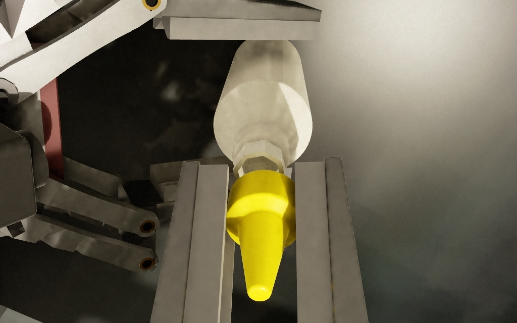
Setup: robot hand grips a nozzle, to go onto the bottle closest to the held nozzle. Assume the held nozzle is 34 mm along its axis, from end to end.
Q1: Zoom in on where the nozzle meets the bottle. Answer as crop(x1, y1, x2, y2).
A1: crop(130, 73, 380, 323)
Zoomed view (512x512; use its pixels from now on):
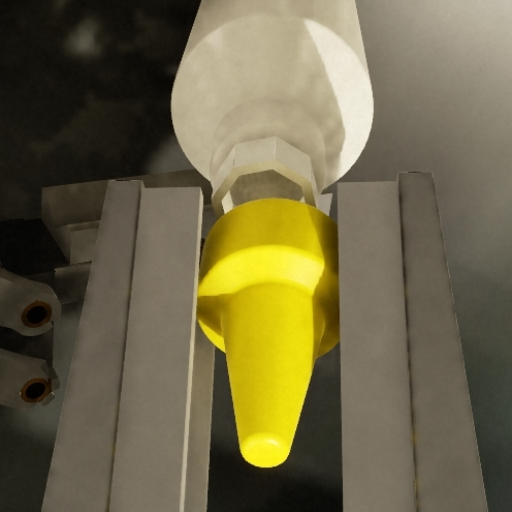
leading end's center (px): (276, 256)
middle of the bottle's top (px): (264, 208)
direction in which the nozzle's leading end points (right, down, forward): [0.05, -0.55, 0.83]
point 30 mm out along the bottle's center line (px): (256, 331)
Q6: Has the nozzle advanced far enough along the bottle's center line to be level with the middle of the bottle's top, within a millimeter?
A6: no
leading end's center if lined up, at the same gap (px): (262, 240)
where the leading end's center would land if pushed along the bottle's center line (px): (278, 223)
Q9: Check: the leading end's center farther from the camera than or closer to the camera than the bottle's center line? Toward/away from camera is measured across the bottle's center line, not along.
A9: farther
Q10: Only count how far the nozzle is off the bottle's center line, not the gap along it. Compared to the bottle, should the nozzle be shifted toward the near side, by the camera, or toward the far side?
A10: Toward the near side, 2 mm.
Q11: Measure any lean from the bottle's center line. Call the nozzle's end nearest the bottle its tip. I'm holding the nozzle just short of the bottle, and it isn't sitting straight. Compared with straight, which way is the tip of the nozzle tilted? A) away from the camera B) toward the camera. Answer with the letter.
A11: B
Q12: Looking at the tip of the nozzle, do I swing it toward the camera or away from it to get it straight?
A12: Away
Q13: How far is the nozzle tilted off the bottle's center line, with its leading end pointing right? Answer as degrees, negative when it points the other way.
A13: 0.7
